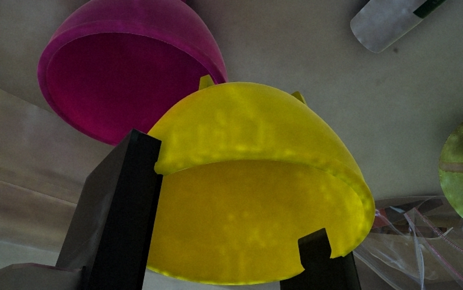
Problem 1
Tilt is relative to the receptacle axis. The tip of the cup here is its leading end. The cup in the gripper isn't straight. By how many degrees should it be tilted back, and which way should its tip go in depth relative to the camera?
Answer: 9.4°, tip toward the camera
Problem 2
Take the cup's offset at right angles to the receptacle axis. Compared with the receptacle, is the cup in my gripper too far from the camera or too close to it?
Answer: It's too close to the camera.
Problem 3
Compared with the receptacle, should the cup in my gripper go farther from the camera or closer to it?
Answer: It should go farther from the camera.
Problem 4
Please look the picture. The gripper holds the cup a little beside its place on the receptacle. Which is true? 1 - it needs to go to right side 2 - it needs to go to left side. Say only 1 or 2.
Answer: 2
